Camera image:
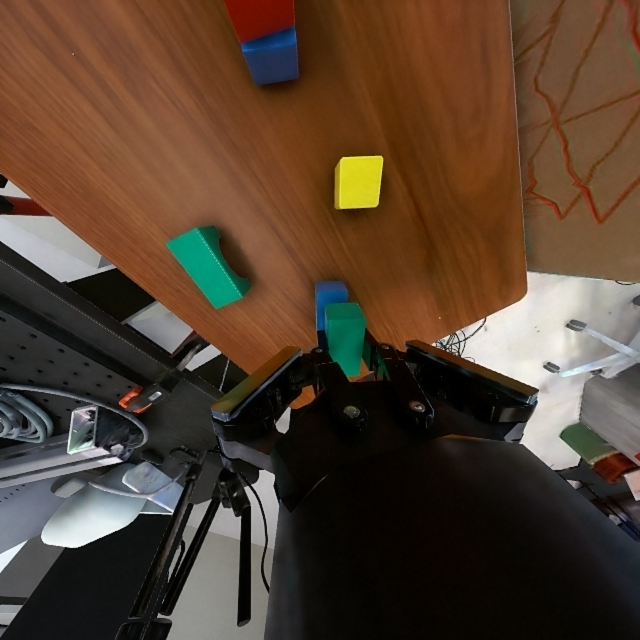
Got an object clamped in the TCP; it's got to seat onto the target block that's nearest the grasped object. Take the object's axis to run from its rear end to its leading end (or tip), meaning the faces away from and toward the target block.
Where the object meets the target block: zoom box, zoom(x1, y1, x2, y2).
zoom(280, 240, 400, 360)
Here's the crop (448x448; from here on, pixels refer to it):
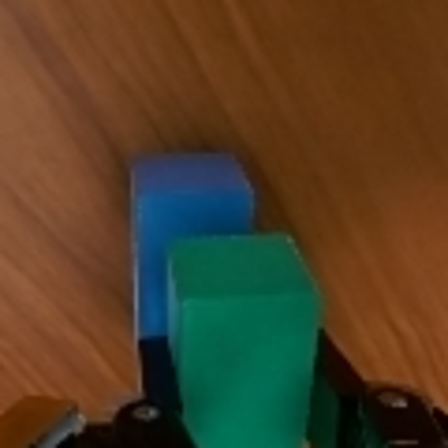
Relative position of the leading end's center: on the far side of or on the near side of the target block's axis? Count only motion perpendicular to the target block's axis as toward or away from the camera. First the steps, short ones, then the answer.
Leading end at (223, 341), target block at (192, 301)
Gap along the axis ≈ 9.7 mm
Pushed straight on, it lands at (218, 321)
Its miss has a component of 25.6 px to the far side
Scale that way ≈ 3.25 px/mm
Offset = 25.6 / 3.25 = 7.9 mm
Final answer: far side
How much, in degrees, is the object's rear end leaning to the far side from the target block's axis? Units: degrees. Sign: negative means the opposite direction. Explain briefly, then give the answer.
If it were straight, the object would be seen about 35° from end-on
It's seen about 35° from end-on
Its rear end leans 35 - 35 = 0°
Final answer: 0
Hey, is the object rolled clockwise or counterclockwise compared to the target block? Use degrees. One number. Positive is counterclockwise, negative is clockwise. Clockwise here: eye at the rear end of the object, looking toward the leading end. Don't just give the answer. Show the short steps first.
Across its leading end, its midline runs from (167, 343) to (280, 338)
Matched to the target block, that would run from (167, 343) to (280, 338)
So it's rolled about 0°
Final answer: 0
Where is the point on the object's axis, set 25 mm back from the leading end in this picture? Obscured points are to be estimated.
(240, 404)
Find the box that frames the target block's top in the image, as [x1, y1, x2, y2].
[133, 188, 255, 396]
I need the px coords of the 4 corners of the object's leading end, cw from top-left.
(166, 236), (289, 231), (271, 428), (167, 434)
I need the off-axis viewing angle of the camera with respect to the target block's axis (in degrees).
31°
